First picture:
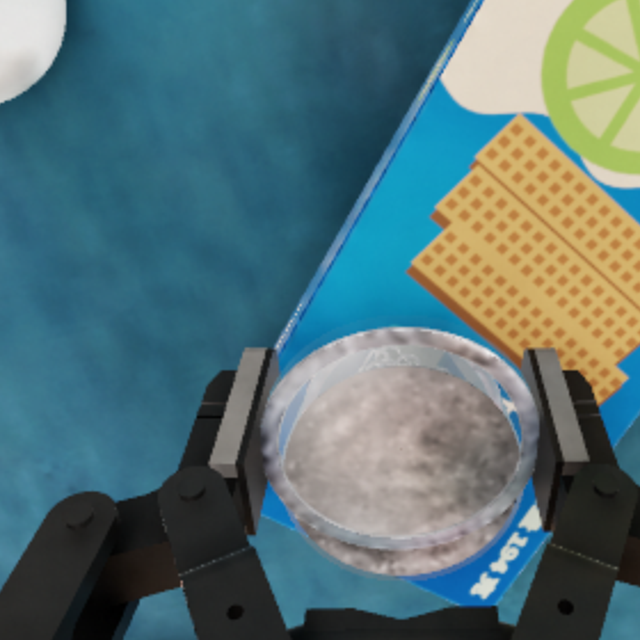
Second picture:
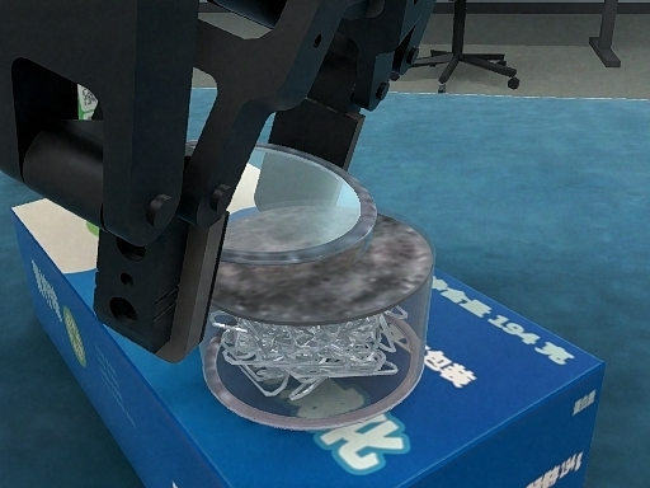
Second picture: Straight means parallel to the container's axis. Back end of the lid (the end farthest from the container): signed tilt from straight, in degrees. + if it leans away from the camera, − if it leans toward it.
-4.3°
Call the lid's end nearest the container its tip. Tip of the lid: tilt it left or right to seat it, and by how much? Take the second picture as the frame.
Right by 9.7°
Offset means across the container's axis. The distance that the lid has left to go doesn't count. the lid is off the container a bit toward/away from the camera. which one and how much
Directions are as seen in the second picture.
away, 8 mm
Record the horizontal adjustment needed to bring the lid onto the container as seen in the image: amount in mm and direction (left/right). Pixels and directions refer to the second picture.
14 mm right
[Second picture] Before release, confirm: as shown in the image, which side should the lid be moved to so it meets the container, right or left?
Right
